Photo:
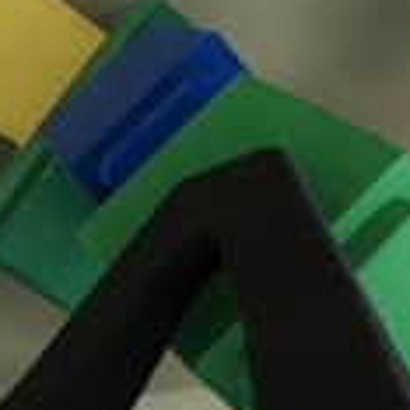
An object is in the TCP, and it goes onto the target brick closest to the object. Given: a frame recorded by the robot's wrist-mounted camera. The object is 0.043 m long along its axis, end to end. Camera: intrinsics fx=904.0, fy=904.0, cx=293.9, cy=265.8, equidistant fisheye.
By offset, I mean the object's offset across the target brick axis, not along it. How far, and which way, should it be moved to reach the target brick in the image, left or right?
2.9 mm right
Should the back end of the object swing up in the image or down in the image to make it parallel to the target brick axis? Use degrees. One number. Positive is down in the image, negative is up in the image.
-7
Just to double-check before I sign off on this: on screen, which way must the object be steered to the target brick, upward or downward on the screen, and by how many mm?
Upward, 4.0 mm
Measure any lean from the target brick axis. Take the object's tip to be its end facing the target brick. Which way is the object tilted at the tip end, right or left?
Left
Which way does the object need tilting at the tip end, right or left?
Right
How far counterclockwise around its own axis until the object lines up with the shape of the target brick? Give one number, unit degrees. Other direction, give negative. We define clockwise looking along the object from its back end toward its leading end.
0
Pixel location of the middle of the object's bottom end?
(221, 220)
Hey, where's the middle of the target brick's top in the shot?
(215, 175)
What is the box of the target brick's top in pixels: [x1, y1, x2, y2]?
[96, 54, 323, 290]
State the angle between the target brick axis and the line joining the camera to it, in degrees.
22°
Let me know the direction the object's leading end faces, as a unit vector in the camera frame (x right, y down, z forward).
[-0.50, -0.40, 0.77]
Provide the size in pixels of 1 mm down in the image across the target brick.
6.2
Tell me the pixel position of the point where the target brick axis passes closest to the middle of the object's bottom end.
(240, 191)
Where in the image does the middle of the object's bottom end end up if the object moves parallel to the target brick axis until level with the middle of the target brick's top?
(197, 202)
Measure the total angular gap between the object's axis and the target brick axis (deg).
10°
